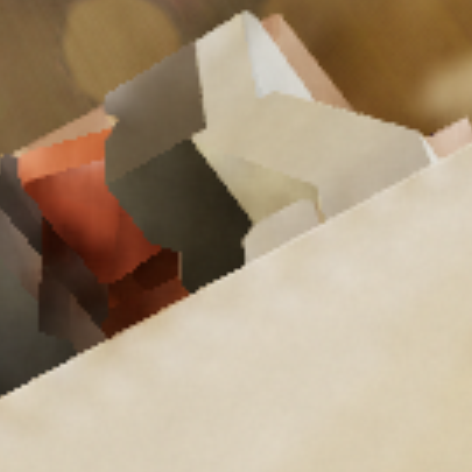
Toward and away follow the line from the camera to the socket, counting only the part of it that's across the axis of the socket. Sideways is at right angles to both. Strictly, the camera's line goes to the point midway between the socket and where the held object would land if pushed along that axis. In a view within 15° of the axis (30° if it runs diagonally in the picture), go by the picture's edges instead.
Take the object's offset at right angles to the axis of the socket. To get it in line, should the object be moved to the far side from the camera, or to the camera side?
To the far side from the camera, 3.3 mm.
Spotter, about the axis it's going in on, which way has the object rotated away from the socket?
Counterclockwise
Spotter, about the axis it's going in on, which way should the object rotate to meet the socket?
Clockwise
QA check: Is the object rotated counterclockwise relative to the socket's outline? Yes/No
Yes
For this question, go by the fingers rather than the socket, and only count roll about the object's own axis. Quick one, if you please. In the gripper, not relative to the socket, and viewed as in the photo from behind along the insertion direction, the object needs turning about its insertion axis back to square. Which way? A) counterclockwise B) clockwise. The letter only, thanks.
B
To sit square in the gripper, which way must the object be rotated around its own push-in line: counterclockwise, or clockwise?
It must be rotated clockwise, by 4.8 degrees.
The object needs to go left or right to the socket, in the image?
Left
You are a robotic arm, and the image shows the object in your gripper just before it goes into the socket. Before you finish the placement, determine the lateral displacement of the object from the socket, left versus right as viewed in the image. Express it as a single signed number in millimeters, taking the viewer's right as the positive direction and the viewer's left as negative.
+0.8 mm
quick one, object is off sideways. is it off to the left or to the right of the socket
to the right
